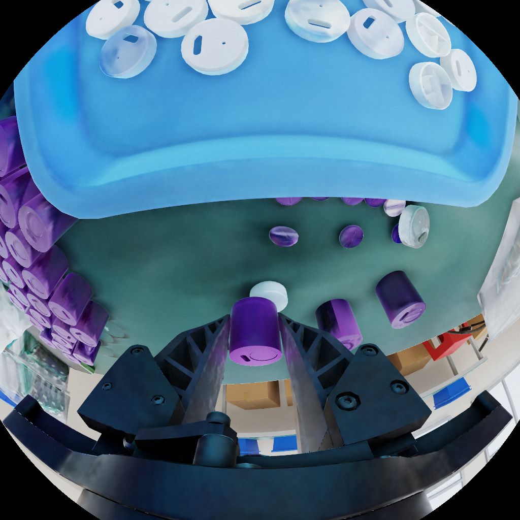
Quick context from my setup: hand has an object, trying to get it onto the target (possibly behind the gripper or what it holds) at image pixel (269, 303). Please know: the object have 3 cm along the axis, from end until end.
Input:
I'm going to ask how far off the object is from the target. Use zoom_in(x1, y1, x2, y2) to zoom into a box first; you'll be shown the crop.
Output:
zoom_in(200, 240, 320, 360)
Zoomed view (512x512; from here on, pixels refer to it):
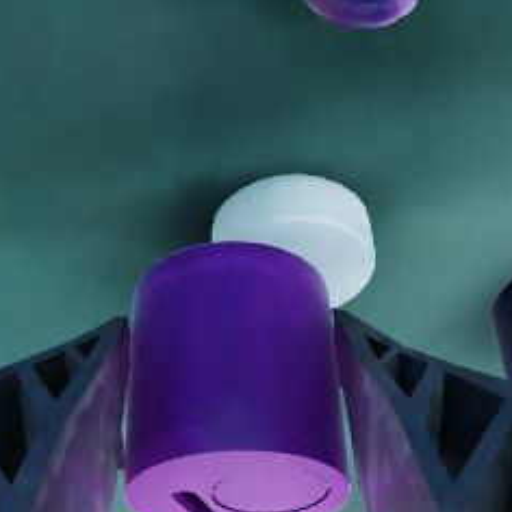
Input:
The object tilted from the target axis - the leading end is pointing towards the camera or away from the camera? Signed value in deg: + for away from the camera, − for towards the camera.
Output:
-2
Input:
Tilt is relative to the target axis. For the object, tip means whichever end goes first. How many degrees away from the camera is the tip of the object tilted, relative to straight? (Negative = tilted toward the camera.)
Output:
-2°
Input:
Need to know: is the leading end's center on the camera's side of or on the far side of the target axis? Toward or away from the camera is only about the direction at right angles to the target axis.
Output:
far side
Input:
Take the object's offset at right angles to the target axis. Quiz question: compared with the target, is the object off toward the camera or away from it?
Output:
Away from it
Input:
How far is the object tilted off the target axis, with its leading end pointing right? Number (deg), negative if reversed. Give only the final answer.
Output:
0
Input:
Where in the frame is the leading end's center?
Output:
(231, 301)
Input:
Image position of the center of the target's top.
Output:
(294, 270)
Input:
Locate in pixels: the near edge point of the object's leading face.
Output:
(225, 239)
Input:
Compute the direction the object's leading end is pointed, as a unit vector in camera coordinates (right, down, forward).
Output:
[-0.04, -0.65, 0.76]
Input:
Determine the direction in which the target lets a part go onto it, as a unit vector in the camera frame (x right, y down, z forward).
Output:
[-0.03, -0.63, 0.78]
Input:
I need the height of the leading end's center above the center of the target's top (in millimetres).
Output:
3.1 mm
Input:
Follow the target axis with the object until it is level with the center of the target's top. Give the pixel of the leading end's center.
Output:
(231, 284)
